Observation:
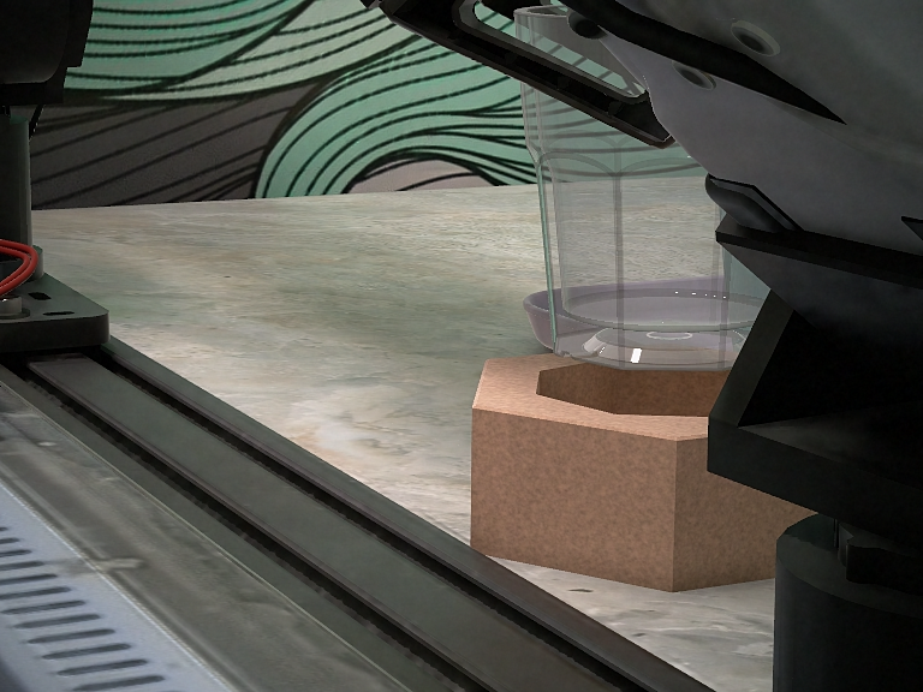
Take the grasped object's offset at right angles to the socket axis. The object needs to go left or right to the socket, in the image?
Right
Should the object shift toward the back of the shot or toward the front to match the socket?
Toward the front
